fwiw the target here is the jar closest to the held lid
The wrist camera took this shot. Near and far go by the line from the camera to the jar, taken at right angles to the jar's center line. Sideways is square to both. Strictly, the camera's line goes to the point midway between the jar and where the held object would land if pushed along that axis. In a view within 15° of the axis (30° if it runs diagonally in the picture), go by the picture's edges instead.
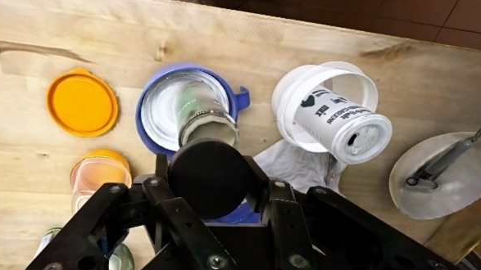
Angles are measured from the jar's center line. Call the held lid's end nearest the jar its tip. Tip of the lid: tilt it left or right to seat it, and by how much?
Right by 6.1°

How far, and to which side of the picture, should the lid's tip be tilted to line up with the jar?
6.1° to the right

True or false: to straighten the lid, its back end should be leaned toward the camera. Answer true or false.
false

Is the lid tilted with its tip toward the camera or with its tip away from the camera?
It's tilted 18.6° with its tip away from the camera.

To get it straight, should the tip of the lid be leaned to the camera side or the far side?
Lean it 18.6° to the camera side.

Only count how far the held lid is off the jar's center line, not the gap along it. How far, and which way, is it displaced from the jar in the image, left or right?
11.2 mm left

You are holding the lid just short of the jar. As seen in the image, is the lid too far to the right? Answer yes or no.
No

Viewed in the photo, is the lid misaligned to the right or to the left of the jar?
Left
